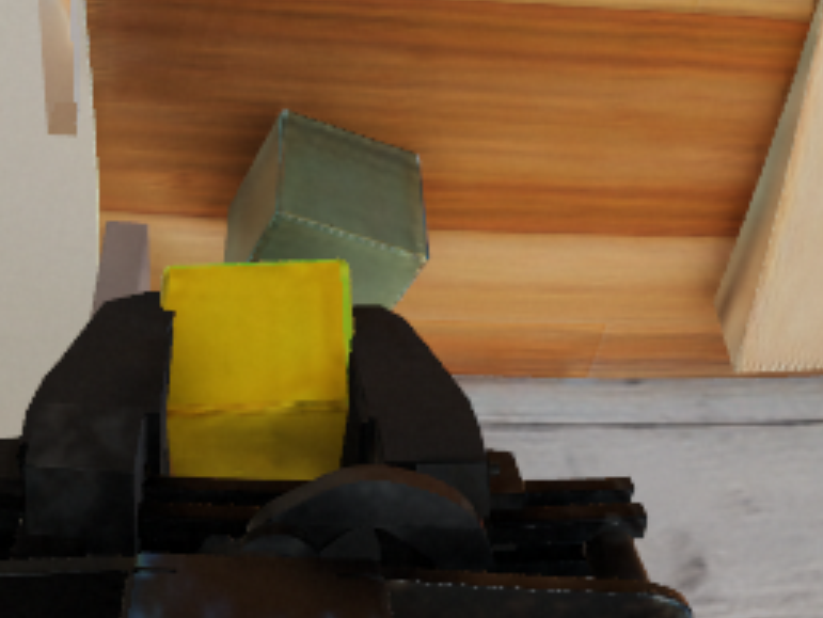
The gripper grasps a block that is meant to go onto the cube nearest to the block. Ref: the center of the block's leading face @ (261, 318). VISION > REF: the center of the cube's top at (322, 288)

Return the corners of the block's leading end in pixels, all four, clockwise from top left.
(161, 261), (348, 254), (352, 368), (183, 375)
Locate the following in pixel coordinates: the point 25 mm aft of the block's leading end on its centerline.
(260, 445)
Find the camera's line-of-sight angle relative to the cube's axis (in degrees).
48 deg
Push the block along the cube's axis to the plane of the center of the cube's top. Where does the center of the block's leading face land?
(265, 224)
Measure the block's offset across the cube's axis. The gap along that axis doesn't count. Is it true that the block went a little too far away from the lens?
No
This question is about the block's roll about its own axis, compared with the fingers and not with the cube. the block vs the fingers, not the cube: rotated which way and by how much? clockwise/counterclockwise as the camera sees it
counterclockwise, 6°
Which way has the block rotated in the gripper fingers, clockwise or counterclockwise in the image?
Counterclockwise
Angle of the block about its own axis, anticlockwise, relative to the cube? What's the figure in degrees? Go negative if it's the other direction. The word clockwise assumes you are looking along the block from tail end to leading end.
26
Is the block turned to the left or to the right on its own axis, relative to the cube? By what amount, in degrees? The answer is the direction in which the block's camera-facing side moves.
left, 26 deg
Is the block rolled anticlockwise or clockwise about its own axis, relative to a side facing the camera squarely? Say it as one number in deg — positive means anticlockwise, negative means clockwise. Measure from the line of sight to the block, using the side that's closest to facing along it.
4
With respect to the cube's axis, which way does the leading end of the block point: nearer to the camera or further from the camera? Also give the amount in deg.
0 deg
